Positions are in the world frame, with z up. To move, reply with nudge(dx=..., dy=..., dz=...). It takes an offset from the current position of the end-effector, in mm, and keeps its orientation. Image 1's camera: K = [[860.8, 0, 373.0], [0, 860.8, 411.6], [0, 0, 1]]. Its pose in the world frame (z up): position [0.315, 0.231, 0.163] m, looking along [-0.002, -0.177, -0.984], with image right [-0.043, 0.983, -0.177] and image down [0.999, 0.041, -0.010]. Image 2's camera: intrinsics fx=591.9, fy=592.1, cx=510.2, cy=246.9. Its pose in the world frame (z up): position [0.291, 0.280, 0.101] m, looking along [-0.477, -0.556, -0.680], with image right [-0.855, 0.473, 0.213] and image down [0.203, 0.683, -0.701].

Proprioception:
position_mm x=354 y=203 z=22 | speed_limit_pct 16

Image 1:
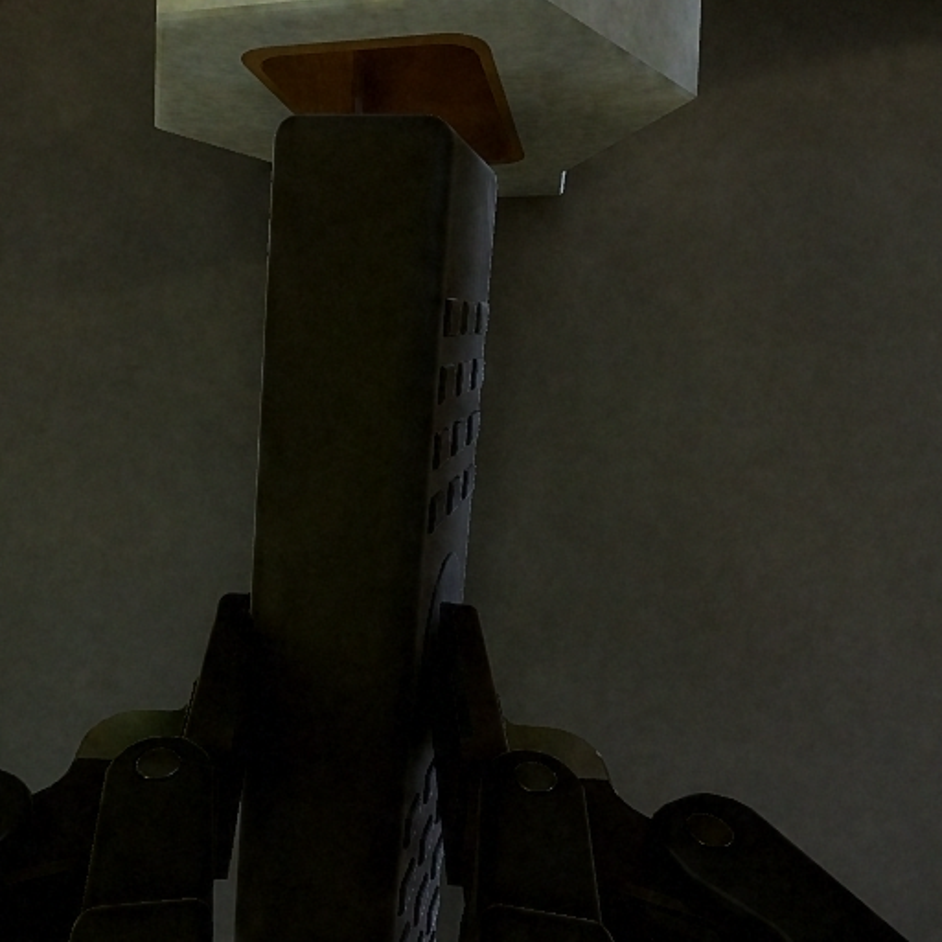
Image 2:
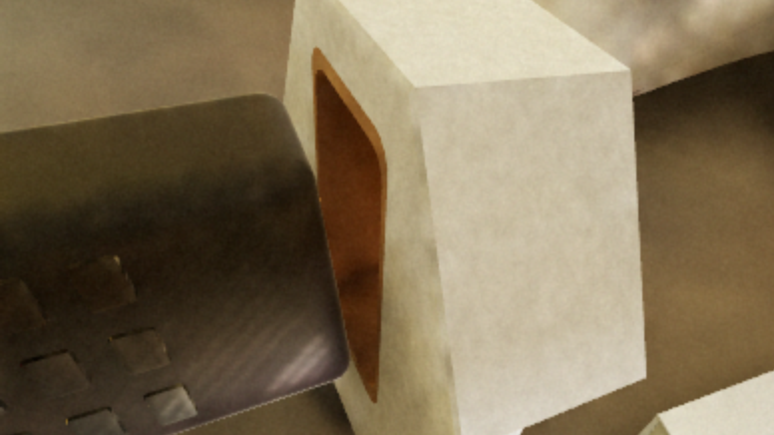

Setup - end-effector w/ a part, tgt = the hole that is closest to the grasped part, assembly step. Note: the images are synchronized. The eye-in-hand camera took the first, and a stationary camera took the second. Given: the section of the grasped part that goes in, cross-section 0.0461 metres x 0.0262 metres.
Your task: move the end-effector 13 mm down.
nudge(dx=0, dy=0, dz=-13)
